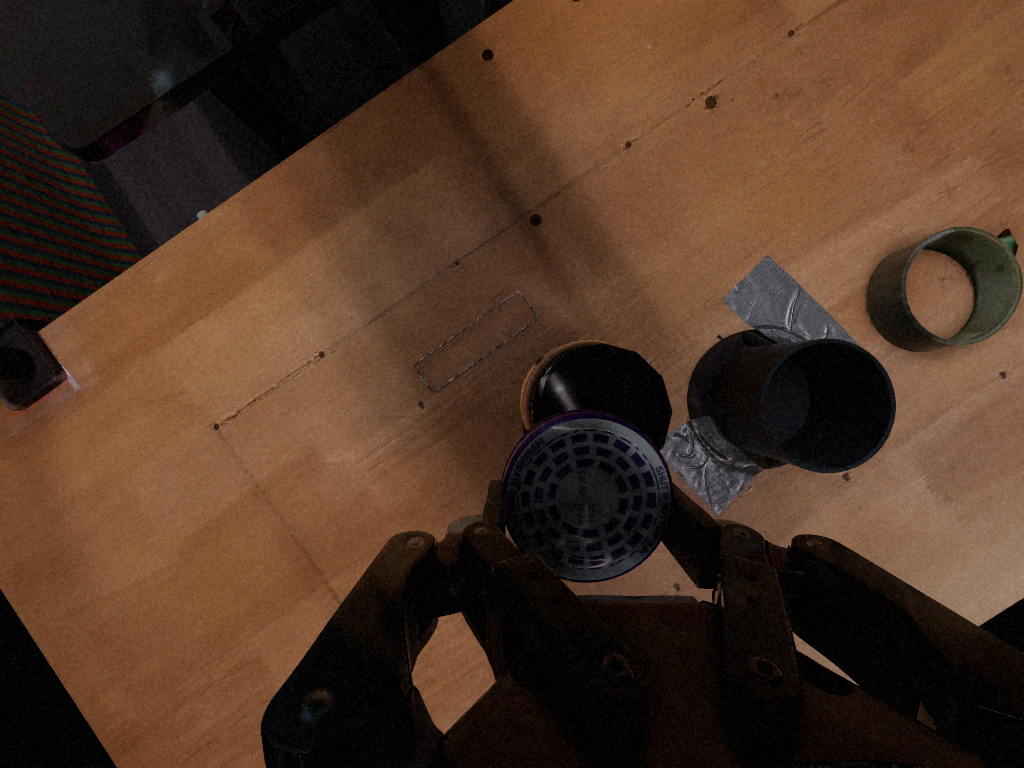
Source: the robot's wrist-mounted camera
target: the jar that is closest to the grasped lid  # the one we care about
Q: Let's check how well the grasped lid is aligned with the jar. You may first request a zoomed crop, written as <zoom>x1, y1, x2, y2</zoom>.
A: <zoom>420, 240, 860, 680</zoom>
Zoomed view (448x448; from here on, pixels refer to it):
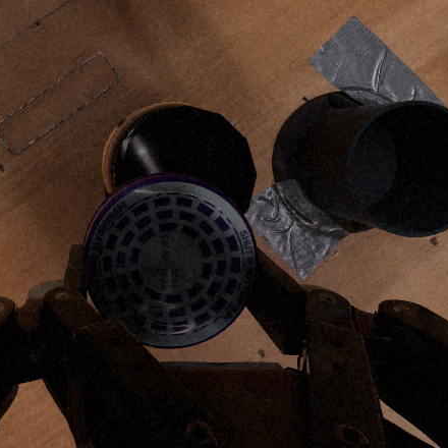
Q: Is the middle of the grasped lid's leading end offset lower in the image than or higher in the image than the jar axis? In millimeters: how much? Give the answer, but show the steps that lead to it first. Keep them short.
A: Leading end at (166, 256), jar at (185, 176)
Gap along the axis ≈ 13.3 mm
Pushed straight on, it lands at (161, 247)
Its miss has a component of 71.4 px down in the image
Scale that way ≈ 2.34 px/mm
Offset = 71.4 / 2.34 = 30.5 mm
Answer: Lower, 30.5 mm
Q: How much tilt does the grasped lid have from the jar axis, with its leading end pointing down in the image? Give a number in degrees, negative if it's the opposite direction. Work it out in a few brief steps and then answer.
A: Leading end at (166, 256)
10 mm back along its center line: (171, 265)
If it were straight, that would be at (170, 264)
The difference has a component of 1.2 px down in the image
At about 2.7 px/mm, that's 1.2 / 2.7 = 0.4 mm
Its back end leans asin(0.4 / 10) = 2° that way, so its leading end points up in the image
Answer: -2
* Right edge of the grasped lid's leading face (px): (251, 255)
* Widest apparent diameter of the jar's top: 142 px
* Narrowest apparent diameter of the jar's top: 138 px
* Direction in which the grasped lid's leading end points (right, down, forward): [-0.01, -0.05, 1.00]
